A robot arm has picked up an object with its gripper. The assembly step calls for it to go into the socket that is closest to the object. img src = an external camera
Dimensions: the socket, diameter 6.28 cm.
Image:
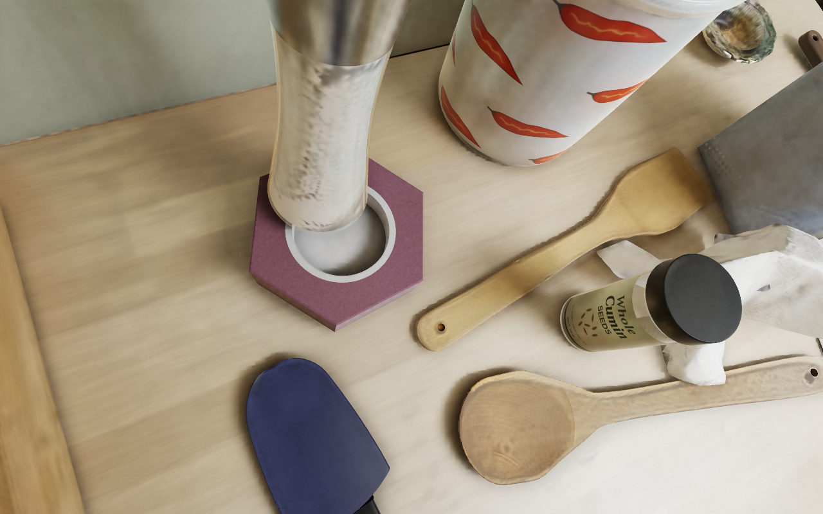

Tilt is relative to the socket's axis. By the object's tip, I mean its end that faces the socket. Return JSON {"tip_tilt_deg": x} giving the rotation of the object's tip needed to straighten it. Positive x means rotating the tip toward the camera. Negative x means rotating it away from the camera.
{"tip_tilt_deg": -6}

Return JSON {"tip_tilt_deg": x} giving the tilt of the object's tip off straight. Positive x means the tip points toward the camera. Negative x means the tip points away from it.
{"tip_tilt_deg": 6}

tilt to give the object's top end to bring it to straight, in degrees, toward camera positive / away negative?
+6°

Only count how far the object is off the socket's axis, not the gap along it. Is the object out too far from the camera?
Yes

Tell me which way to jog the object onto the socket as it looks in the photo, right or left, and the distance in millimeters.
Right, 16 millimeters

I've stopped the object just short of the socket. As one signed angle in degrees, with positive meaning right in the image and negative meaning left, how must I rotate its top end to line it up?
-3°
